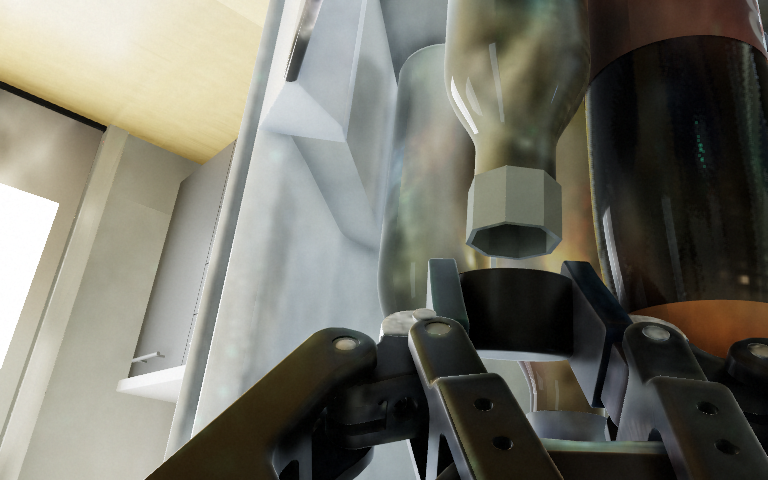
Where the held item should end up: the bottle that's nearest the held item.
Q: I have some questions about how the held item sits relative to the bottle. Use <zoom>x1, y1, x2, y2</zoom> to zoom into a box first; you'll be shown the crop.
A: <zoom>420, 170, 610, 360</zoom>
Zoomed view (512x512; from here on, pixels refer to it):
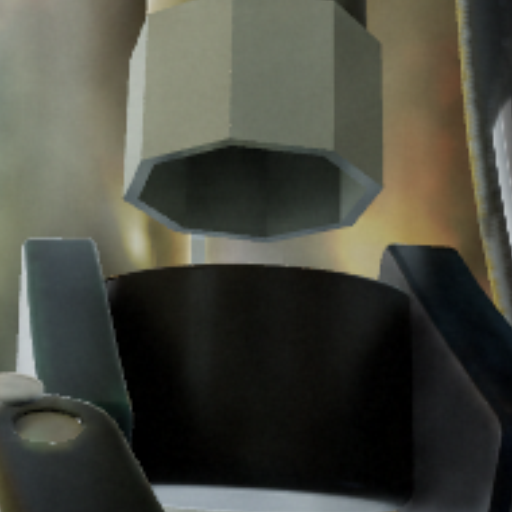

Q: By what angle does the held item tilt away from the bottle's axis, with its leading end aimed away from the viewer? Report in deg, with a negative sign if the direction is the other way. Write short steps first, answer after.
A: If it were straight, the held item would be seen about 70° from end-on
It's seen about 79° from end-on
Its tail end leans 79 - 70 = 9° away from the viewer, so its leading end points toward the viewer
So: -9

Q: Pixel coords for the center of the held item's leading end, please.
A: (249, 295)

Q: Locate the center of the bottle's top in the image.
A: (248, 195)

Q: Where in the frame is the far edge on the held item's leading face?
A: (249, 323)

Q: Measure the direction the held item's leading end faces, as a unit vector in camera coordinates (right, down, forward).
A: [0.07, -0.97, 0.24]

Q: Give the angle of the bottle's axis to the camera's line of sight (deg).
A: 67

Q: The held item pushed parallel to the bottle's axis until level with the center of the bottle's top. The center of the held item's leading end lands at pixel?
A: (250, 196)
